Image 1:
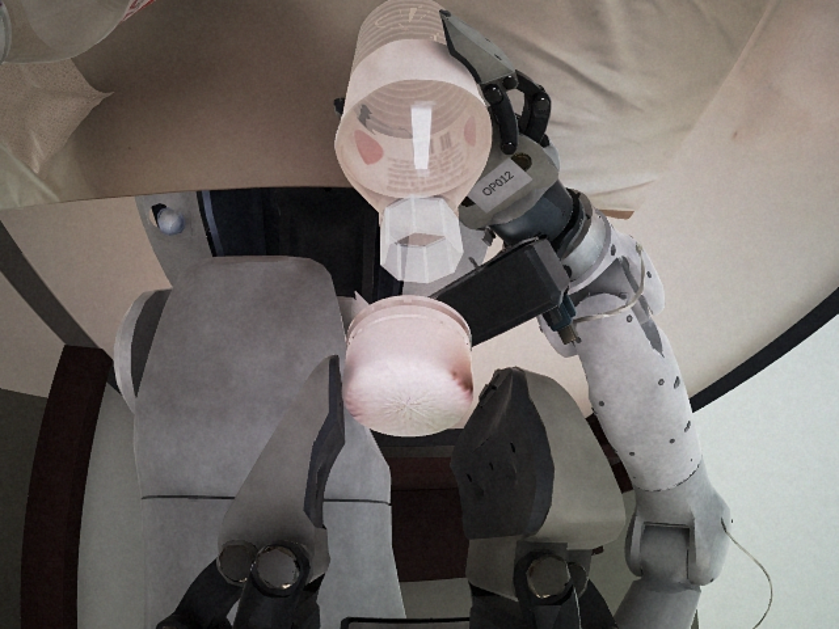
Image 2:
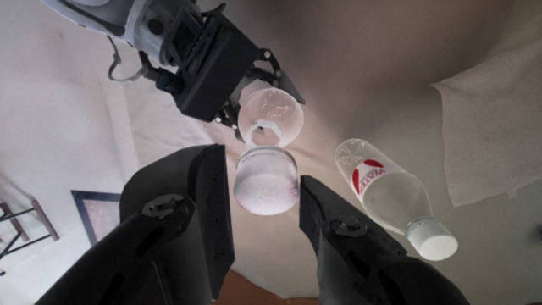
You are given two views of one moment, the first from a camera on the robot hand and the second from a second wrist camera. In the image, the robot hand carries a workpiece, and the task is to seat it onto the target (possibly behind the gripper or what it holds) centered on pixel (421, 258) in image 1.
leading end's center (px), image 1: [409, 344]
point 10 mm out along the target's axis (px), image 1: [423, 282]
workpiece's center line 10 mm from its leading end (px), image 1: [408, 372]
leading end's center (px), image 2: [266, 169]
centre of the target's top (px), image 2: [263, 142]
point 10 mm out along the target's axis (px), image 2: [261, 147]
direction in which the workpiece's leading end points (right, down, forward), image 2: [-0.01, -0.61, 0.79]
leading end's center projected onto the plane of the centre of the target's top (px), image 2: [271, 148]
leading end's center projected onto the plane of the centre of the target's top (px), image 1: [404, 249]
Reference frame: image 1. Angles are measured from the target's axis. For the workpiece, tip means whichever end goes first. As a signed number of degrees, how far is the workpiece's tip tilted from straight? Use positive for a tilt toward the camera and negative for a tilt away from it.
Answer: -17°
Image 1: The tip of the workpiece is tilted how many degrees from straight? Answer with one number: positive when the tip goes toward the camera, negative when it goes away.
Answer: -17°
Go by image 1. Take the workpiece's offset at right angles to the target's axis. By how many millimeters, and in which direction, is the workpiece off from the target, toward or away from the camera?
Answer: 5 mm toward the camera
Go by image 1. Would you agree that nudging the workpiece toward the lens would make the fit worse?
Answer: Yes
